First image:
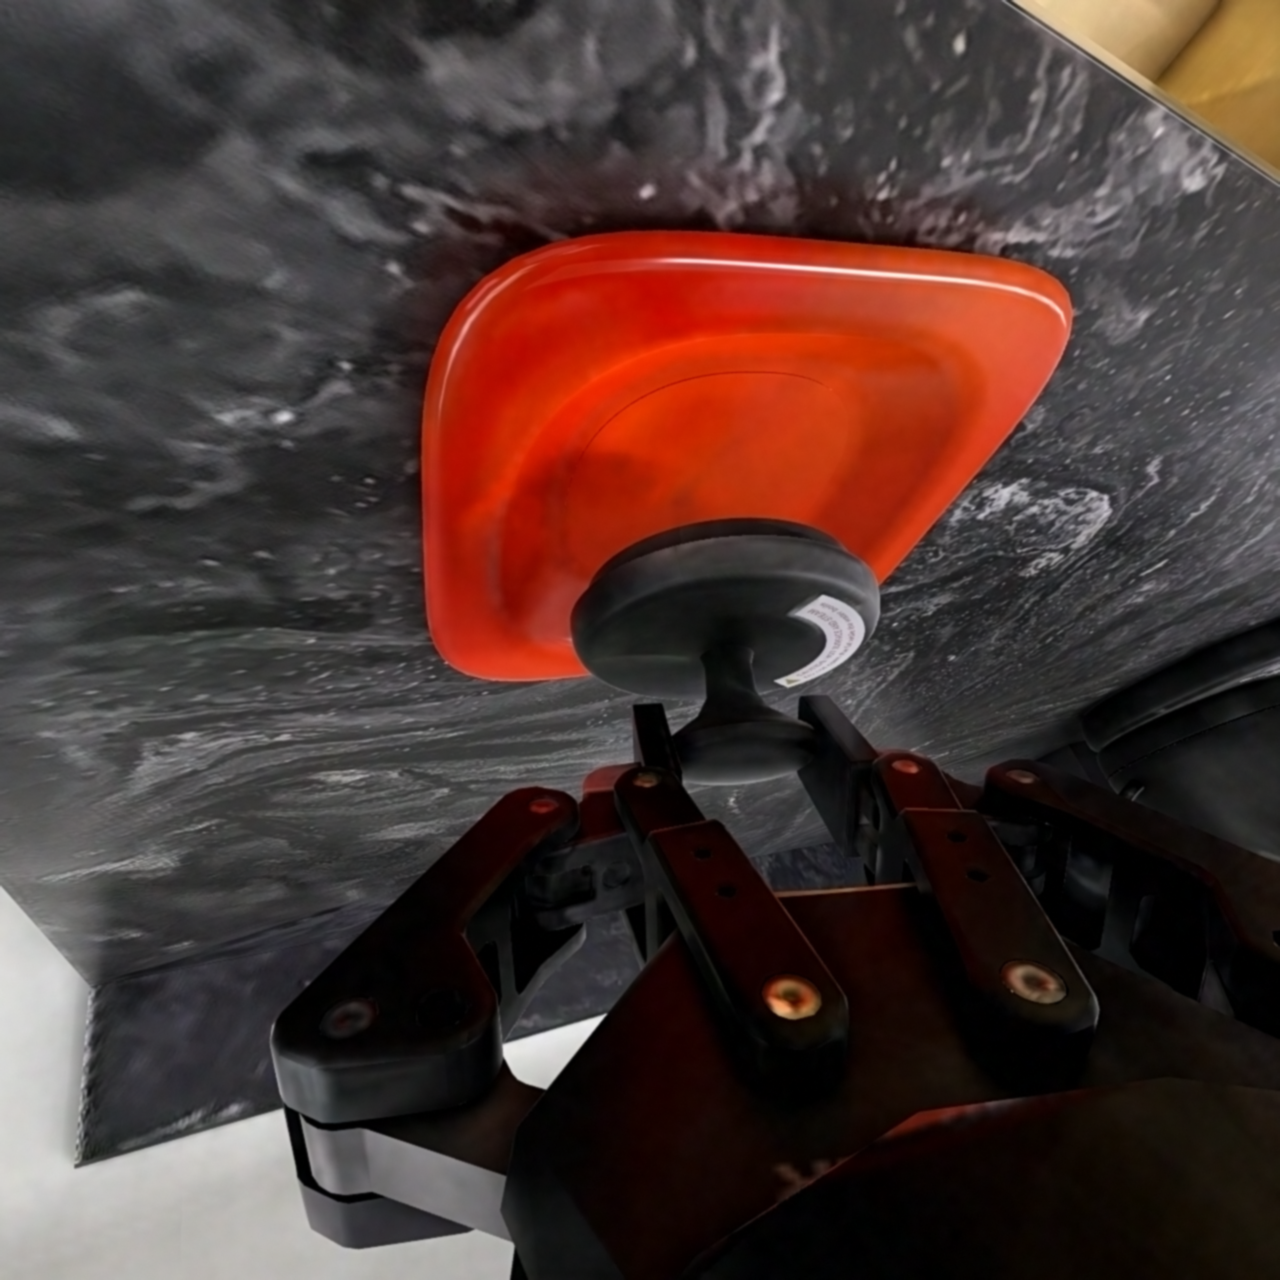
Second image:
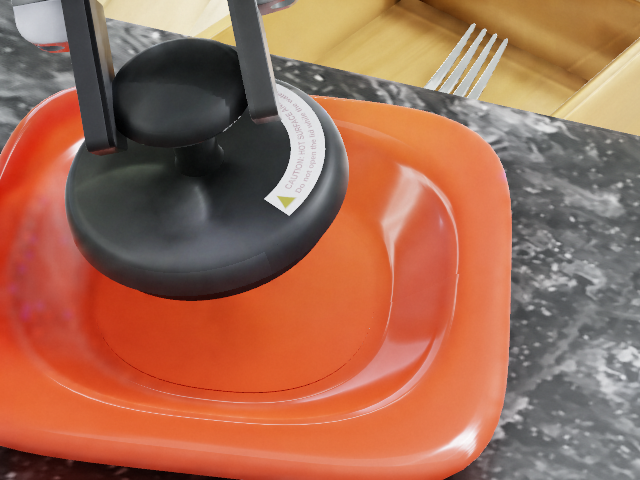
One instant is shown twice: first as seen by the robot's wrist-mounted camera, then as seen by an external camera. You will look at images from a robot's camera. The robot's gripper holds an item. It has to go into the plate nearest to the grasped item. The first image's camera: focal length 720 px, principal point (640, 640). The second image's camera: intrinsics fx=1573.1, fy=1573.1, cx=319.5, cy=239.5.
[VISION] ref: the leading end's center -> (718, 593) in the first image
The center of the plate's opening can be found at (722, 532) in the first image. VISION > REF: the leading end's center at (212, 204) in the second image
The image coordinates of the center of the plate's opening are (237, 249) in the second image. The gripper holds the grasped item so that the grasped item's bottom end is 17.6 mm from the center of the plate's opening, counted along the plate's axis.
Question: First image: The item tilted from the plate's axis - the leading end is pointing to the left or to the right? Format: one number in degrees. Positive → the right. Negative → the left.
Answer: 12

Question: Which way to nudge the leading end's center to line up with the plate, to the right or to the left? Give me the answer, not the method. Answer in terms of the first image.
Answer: Right

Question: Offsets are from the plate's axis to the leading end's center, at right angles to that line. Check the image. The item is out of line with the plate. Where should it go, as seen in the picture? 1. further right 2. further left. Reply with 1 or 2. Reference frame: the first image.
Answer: 1
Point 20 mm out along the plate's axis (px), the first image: (747, 594)
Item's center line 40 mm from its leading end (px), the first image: (738, 746)
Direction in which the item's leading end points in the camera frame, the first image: [-0.07, -0.90, 0.42]
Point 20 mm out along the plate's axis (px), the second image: (238, 194)
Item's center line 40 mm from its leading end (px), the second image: (180, 94)
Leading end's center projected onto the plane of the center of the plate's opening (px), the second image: (212, 252)
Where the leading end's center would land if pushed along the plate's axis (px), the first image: (697, 539)

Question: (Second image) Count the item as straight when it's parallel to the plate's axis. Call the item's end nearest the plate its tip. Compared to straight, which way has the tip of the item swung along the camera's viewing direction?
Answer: Away from the camera

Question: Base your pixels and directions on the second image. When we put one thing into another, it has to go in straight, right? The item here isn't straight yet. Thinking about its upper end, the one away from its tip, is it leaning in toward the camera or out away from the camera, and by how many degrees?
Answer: In toward the camera, 5 degrees.
